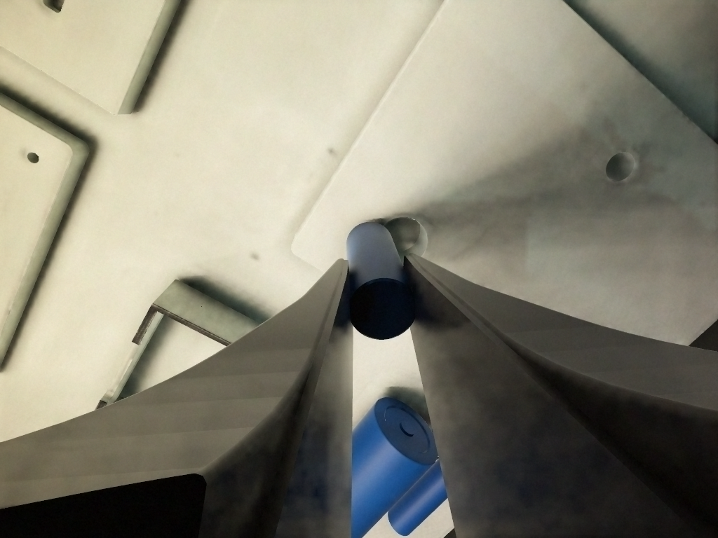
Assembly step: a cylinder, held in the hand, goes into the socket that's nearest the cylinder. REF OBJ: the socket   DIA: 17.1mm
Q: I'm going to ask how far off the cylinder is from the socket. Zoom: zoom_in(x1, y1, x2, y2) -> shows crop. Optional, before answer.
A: zoom_in(240, 150, 440, 350)
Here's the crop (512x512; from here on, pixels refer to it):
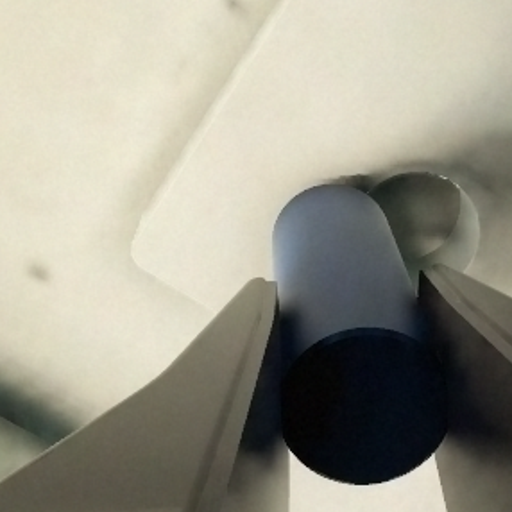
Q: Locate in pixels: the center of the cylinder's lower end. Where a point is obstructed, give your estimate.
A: [330, 240]
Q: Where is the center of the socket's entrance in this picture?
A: [414, 235]
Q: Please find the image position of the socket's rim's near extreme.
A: [397, 175]
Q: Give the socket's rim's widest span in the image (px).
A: 130 px
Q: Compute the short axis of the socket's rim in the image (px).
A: 121 px
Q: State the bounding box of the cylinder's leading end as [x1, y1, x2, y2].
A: [271, 182, 389, 295]
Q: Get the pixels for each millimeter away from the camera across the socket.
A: 7.1
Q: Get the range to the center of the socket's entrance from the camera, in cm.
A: 13.9 cm
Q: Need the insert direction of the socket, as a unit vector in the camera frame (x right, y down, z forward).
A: [-0.03, -0.38, 0.92]
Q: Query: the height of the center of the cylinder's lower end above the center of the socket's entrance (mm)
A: 1.0 mm
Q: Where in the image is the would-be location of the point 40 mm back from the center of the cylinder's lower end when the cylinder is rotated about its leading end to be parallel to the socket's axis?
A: [354, 375]
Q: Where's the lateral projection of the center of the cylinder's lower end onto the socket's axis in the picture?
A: [415, 238]
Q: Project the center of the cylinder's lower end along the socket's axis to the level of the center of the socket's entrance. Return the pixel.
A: [330, 237]
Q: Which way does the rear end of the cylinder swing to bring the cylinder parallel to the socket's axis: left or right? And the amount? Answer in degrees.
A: left, 1°
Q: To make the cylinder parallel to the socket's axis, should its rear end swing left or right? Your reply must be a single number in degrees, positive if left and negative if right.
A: 1
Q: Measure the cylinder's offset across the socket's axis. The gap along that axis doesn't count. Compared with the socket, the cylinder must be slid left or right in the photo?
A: Right
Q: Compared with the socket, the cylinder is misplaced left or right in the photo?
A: Left
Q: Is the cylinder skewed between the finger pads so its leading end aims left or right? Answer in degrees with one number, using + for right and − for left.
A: -1
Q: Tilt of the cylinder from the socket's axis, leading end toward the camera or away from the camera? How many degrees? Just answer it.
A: away, 1°
